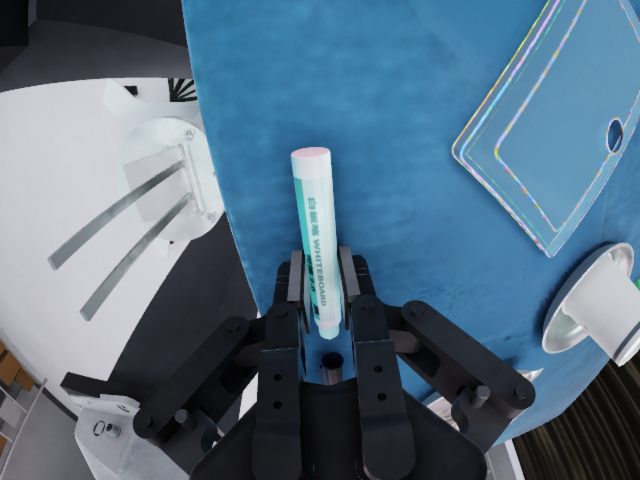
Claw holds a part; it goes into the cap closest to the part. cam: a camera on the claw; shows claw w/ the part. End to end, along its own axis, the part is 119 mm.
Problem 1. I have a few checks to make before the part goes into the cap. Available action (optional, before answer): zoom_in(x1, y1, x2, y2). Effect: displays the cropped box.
zoom_in(270, 280, 400, 410)
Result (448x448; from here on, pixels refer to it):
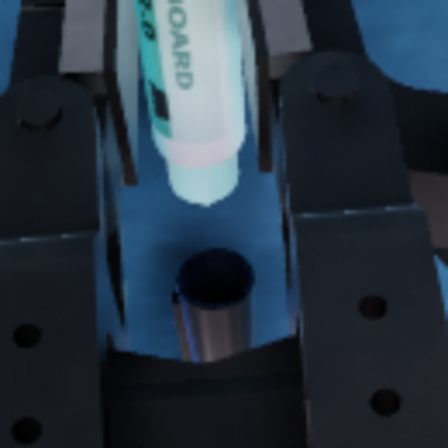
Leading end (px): [206, 201]
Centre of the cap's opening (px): [215, 278]
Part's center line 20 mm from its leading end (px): [199, 133]
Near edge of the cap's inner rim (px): [218, 304]
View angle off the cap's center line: 36°
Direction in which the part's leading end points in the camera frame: [0.09, 0.83, 0.54]
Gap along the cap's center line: 27.6 mm
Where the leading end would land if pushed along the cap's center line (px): [216, 284]
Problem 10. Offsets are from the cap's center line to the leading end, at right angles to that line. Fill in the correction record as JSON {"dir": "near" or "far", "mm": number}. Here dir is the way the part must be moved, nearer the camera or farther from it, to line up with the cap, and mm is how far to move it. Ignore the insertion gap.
{"dir": "far", "mm": 1.6}
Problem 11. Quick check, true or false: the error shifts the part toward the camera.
True
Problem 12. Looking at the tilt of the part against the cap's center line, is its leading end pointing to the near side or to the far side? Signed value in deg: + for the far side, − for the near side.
3
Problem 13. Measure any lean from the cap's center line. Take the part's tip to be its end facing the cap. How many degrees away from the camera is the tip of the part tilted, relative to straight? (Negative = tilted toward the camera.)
3°
